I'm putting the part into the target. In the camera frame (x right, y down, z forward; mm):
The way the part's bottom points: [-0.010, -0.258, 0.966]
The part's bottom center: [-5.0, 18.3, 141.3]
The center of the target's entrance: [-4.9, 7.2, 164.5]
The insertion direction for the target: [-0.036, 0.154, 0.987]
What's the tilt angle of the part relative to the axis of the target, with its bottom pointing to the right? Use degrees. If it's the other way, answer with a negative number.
+1

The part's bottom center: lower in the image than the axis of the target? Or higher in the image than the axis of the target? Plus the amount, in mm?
15 mm lower

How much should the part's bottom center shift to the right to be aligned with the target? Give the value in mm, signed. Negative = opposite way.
+1

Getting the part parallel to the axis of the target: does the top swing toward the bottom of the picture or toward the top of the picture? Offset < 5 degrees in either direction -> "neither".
up
